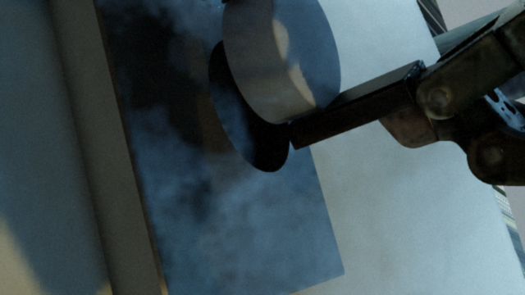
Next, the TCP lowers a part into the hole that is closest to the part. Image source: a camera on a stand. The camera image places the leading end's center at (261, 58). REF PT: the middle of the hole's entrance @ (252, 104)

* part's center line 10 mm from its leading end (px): (291, 47)
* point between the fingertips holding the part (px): (264, 60)
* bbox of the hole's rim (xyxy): [208, 39, 289, 172]
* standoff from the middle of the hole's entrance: 7 mm
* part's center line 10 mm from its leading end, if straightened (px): (291, 44)
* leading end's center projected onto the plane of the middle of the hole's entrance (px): (242, 66)
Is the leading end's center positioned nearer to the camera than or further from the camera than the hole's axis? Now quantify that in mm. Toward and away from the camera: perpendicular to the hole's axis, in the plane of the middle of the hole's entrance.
further, 4 mm
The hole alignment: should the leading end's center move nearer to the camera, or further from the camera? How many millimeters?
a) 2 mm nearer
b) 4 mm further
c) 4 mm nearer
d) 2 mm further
c
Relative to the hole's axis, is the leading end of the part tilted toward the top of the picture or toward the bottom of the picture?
up
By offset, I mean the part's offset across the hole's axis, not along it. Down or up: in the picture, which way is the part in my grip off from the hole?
up
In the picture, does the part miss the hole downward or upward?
It misses upward in the picture.
